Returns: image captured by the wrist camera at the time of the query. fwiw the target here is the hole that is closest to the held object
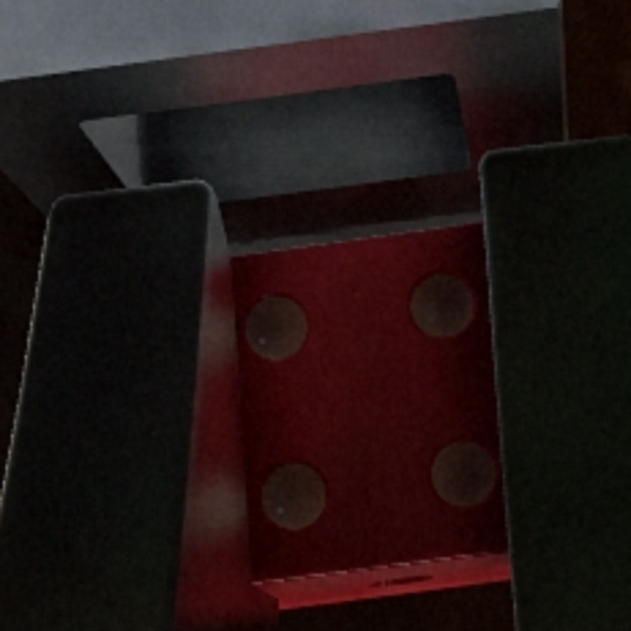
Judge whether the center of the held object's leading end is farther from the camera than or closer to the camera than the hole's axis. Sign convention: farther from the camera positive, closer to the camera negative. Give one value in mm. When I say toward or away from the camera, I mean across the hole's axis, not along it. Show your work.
Leading end at (365, 270), hole at (288, 147)
Gap along the axis ≈ 3.9 mm
Pushed straight in, it lands at (357, 192)
Its miss has a component of 51.9 px farther from the camera
Scale that way ≈ 5.65 px/mm
Offset = 51.9 / 5.65 = 9.2 mm
So: 9.2

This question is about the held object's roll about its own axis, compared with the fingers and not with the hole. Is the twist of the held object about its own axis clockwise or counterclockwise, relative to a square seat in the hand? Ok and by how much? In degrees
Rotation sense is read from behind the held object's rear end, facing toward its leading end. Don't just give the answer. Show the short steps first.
Across its leading end, its midline runs from (214, 291) to (517, 249)
Square in the fingers, that would run from (214, 291) to (517, 250)
So it's rolled about 0°
So: 0°

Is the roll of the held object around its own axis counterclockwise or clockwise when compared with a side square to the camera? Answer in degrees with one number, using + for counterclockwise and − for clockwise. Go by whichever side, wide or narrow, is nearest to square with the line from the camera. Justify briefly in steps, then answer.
Across its leading end, its midline runs from (214, 291) to (517, 249)
Square to the camera, that would run from (213, 289) to (517, 252)
So it's rolled about 4° counterclockwise
So: 4

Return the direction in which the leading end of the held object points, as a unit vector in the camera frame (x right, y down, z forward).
[-0.12, -0.95, 0.30]
